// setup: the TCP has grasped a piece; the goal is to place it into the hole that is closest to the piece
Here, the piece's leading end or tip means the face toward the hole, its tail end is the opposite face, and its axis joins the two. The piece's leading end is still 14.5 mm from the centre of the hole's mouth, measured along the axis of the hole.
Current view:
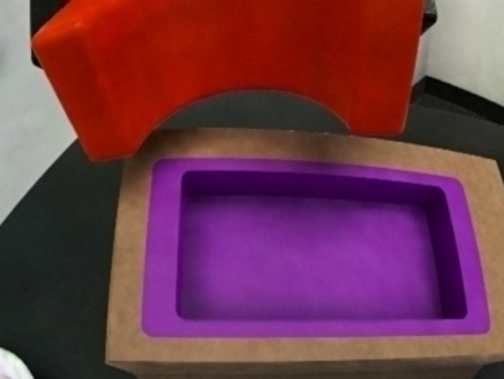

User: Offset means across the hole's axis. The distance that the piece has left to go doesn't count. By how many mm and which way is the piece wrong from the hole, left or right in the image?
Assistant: 26.5 mm left
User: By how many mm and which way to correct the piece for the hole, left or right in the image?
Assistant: 26.5 mm right
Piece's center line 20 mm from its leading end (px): (227, 16)
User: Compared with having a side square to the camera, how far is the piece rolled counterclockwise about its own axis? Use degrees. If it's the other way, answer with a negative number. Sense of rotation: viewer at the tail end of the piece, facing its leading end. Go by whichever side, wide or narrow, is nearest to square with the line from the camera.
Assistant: -4
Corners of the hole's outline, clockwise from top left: (181, 170), (443, 187), (468, 319), (175, 319)
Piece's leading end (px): (241, 102)
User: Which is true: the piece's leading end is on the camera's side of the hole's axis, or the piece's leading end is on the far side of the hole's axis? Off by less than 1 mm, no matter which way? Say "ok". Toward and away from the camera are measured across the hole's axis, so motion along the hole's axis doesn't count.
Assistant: Far side
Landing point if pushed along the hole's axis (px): (238, 143)
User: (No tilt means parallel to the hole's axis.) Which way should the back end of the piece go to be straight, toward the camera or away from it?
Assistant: Toward the camera, by 10°.
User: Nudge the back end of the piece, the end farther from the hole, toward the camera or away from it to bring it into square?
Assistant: Toward the camera
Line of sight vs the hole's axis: 29 degrees
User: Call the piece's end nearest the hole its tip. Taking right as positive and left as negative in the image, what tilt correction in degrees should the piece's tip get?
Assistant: -13°
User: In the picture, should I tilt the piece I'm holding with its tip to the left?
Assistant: Yes
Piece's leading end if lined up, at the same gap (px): (352, 210)
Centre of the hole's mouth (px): (331, 241)
